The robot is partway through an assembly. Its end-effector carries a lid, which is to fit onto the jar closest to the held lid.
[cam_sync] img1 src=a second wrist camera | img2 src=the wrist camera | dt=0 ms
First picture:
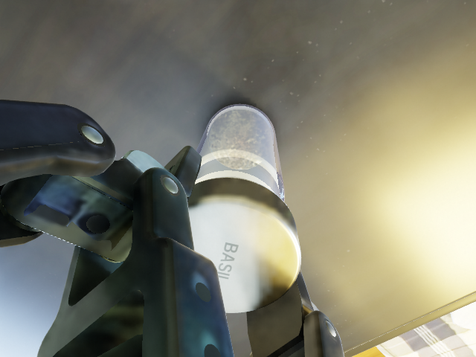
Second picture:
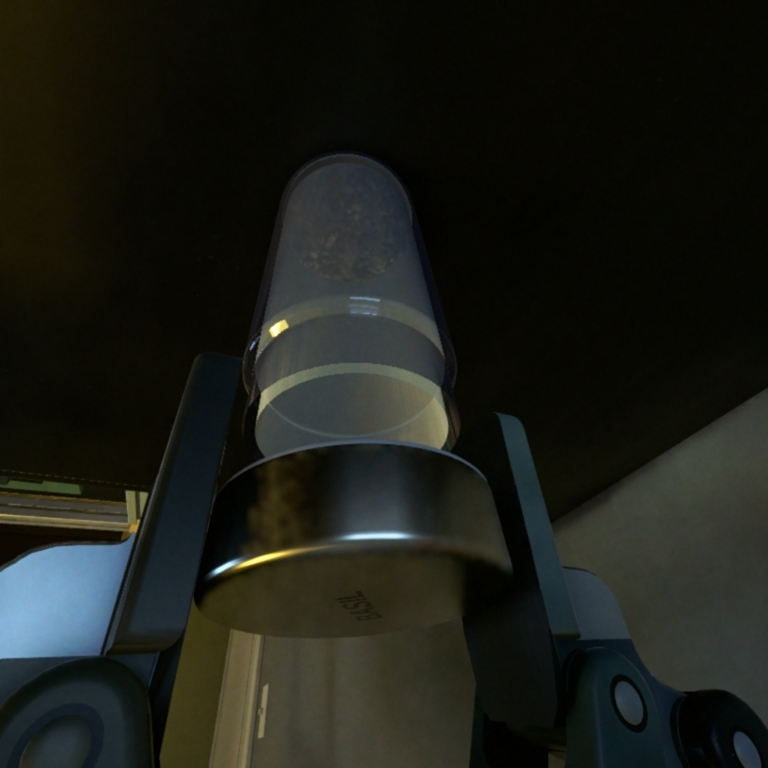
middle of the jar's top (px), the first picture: (232, 200)
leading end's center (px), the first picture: (229, 235)
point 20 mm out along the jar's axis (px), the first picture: (228, 229)
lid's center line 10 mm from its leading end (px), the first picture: (227, 255)
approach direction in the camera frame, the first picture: [0.05, -0.47, 0.88]
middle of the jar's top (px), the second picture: (352, 390)
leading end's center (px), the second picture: (356, 514)
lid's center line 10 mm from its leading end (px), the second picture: (358, 578)
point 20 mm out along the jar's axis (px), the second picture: (354, 477)
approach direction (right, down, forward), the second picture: [-0.07, -0.73, 0.67]
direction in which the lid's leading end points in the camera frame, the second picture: [-0.08, -0.74, 0.67]
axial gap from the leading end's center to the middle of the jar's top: 25.6 mm
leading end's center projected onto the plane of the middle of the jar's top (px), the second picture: (353, 397)
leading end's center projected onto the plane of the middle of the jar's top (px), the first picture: (234, 196)
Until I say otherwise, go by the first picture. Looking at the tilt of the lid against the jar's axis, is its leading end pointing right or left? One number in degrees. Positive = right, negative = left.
0.2
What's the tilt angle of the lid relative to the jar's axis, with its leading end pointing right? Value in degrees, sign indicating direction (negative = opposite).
0.2
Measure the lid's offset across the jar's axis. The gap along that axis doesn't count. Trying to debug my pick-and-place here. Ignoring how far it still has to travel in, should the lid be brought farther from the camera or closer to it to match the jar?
Farther
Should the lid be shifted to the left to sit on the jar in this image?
Yes
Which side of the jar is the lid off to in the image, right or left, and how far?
Right, 0.7 mm
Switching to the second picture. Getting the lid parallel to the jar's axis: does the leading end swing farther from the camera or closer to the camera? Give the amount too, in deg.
farther, 0.5°
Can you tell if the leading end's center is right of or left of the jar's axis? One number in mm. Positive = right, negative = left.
0.1
